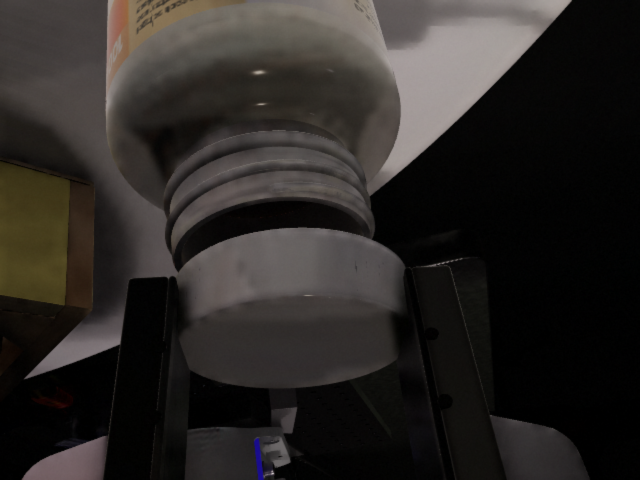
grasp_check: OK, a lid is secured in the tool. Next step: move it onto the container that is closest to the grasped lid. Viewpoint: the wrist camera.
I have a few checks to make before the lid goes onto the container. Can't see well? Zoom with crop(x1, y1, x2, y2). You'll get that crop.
crop(90, 20, 480, 410)
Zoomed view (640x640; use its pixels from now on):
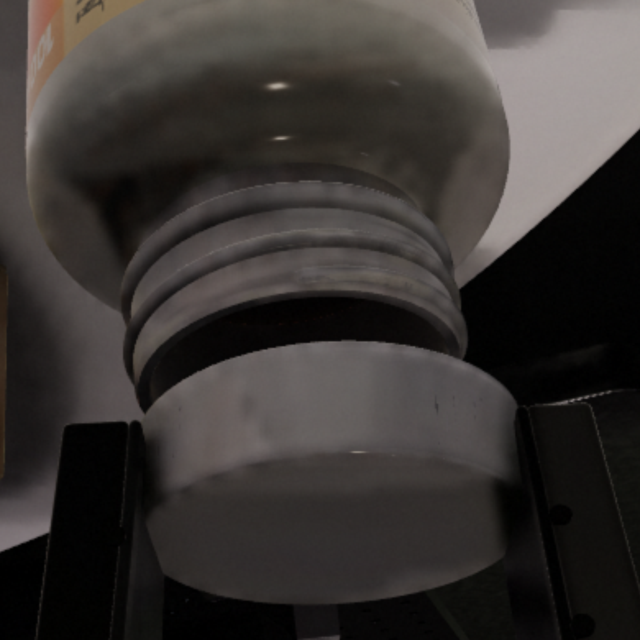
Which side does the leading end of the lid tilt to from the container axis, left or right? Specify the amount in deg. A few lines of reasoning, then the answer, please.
Leading end at [331, 440]
10 mm back along its center line: [336, 528]
If it were straight, that would be at [344, 527]
The difference has a component of 8.1 px left
At about 9.93 px/mm, that's 8.1 / 9.93 = 0.8 mm
Its rear end leans asin(0.8 / 10) = 5° that way, so its leading end points right
So: Right, 5°
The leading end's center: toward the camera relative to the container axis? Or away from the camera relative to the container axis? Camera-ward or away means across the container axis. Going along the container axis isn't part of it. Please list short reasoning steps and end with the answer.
Leading end at [331, 440], container at [302, 381]
Gap along the axis ≈ 6.1 mm
Pushed straight on, it lands at [323, 389]
Its miss has a component of 11.2 px away from the camera
Scale that way ≈ 4.63 px/mm
Offset = 11.2 / 4.63 = 2.4 mm
So: Away
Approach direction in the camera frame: [-0.15, -0.85, 0.51]
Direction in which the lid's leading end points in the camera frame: [-0.07, -0.86, 0.51]
